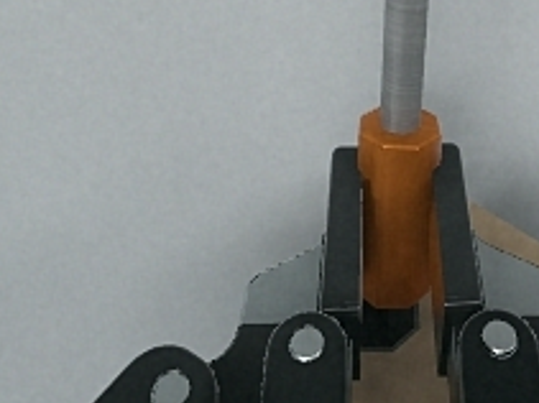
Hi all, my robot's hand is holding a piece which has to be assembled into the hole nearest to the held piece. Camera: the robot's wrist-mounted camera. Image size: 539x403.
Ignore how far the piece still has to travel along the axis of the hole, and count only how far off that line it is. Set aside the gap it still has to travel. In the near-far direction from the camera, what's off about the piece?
It's too far from the camera.
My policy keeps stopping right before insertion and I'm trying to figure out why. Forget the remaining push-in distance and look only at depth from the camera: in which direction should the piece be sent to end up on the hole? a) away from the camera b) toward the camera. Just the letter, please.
b
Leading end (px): (391, 282)
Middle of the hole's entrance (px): (373, 312)
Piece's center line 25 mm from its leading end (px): (396, 186)
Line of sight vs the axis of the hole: 43.3°
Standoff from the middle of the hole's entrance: 4.9 mm
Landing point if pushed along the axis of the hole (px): (390, 300)
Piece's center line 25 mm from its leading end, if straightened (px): (396, 186)
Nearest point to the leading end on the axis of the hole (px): (374, 294)
